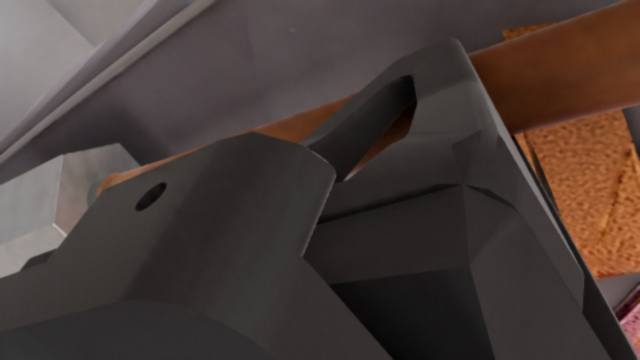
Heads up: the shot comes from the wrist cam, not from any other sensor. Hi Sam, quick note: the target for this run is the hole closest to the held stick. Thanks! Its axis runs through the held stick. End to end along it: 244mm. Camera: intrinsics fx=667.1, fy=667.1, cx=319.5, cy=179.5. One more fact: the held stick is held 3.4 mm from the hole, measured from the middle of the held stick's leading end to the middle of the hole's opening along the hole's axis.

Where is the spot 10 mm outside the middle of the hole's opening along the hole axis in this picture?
[131, 197]
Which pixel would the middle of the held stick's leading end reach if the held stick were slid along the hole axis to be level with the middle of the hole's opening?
[114, 205]
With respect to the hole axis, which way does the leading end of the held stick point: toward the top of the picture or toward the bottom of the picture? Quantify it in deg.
Up, 3 degrees
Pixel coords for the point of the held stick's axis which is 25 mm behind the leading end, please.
[164, 190]
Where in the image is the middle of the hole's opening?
[113, 205]
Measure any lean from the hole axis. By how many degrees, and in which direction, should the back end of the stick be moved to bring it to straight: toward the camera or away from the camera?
7°, away from the camera
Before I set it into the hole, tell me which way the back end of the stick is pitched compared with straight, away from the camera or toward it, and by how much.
Toward the camera by 7°
